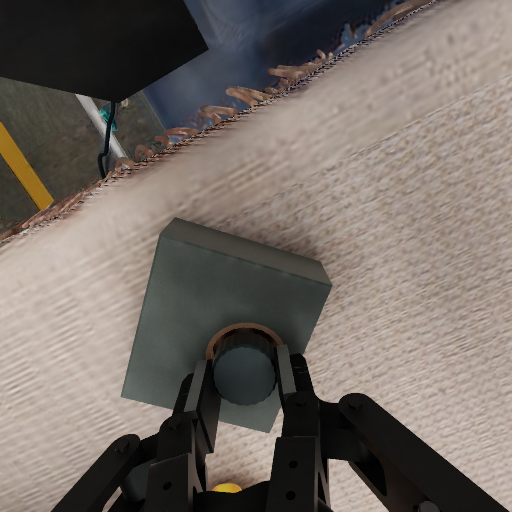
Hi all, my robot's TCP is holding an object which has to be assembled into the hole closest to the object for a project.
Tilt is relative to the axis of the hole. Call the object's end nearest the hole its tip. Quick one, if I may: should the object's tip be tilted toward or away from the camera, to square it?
Toward
